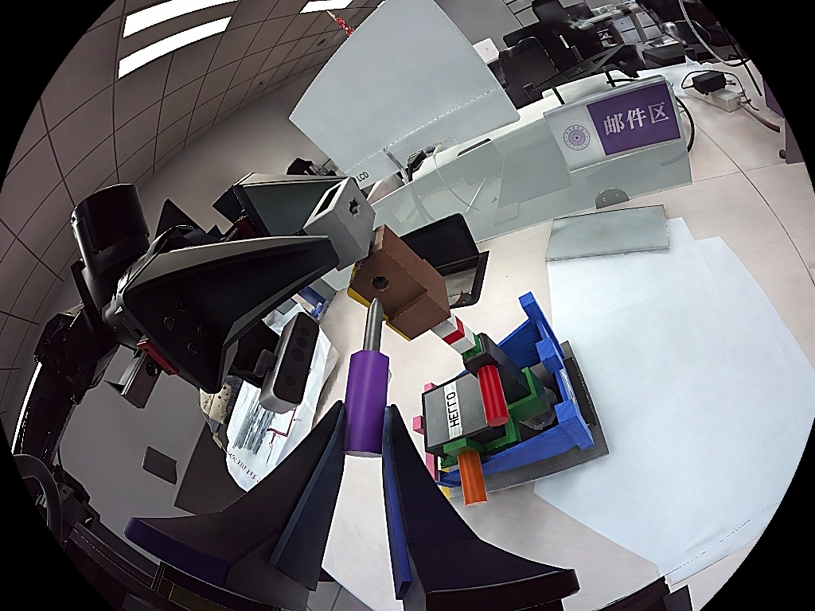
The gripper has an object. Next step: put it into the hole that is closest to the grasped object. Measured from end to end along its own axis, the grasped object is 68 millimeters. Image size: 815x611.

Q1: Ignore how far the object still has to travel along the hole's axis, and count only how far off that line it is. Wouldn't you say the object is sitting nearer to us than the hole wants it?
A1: No

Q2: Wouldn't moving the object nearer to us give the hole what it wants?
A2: Yes

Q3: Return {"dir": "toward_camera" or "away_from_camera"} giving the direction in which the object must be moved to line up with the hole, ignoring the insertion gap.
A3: {"dir": "toward_camera"}

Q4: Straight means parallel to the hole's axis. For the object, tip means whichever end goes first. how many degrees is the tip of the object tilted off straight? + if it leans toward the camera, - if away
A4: +10.5°

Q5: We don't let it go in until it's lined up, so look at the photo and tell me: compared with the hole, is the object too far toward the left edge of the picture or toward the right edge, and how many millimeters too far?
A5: Toward the left edge, 0.8 mm
